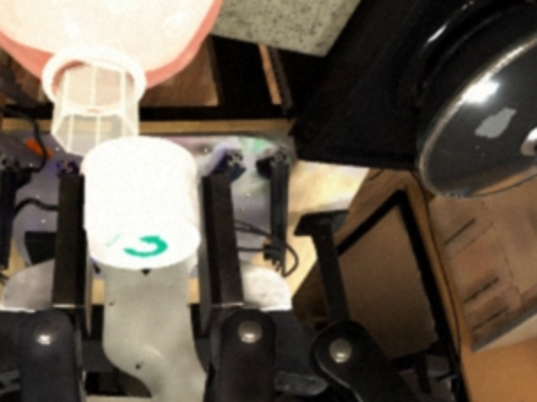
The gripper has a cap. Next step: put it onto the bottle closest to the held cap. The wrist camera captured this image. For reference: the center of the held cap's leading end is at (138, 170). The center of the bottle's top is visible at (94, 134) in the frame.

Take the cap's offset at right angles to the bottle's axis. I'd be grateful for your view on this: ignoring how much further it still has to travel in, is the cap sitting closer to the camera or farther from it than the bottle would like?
closer
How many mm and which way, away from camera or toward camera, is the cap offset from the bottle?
2.3 mm toward the camera.
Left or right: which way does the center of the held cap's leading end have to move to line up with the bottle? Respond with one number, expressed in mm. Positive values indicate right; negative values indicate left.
-12.3
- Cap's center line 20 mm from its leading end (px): (139, 235)
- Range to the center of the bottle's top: 16.2 cm
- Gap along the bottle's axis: 14.4 mm
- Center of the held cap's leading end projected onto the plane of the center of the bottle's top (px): (137, 129)
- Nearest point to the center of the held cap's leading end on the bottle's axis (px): (92, 174)
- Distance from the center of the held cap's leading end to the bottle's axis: 12.5 mm
